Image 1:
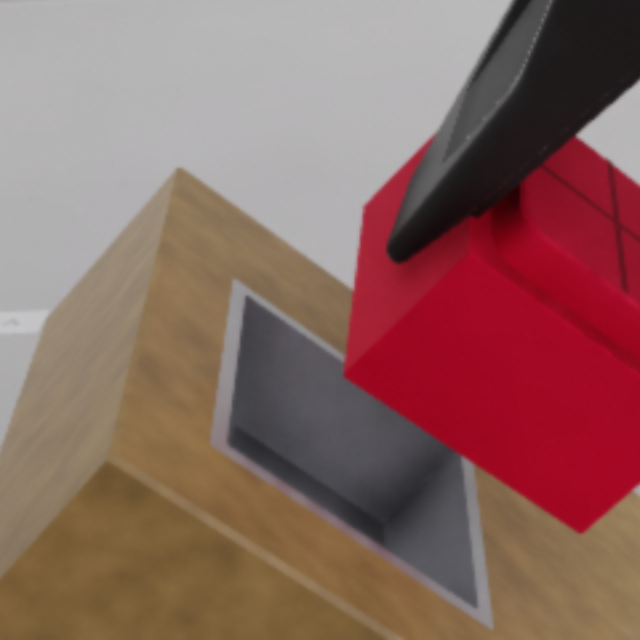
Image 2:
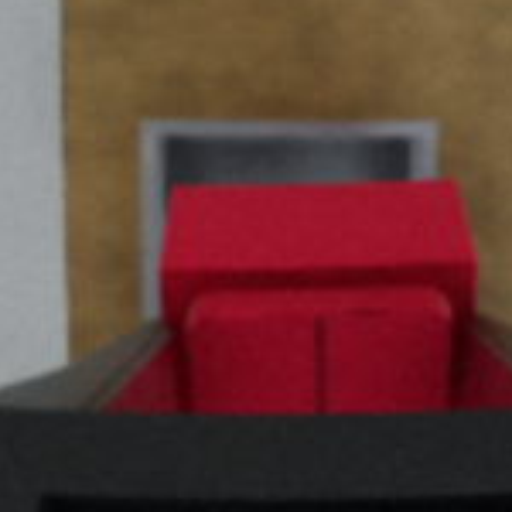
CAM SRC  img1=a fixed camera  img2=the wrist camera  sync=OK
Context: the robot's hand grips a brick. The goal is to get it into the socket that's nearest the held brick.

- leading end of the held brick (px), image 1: (467, 363)
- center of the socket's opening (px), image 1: (356, 444)
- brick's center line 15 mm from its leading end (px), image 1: (559, 276)
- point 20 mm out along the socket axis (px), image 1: (474, 316)
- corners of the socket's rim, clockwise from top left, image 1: (245, 294), (460, 443), (478, 610), (226, 444)
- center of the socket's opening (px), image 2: (287, 259)
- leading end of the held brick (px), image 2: (316, 303)
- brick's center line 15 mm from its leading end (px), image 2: (319, 374)
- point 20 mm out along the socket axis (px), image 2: (289, 320)
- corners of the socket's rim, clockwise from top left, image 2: (155, 134), (422, 135), (415, 374), (159, 373)
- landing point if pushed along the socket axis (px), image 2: (313, 258)
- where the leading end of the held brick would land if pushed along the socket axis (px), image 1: (378, 458)
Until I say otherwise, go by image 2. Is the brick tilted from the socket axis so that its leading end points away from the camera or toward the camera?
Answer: toward
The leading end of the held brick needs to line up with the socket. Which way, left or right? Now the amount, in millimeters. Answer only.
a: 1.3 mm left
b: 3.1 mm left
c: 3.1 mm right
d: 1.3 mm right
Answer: b
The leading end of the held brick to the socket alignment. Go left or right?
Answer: left
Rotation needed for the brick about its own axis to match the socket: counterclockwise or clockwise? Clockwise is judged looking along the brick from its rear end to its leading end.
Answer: clockwise
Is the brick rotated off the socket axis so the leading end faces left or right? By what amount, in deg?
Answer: 1° right
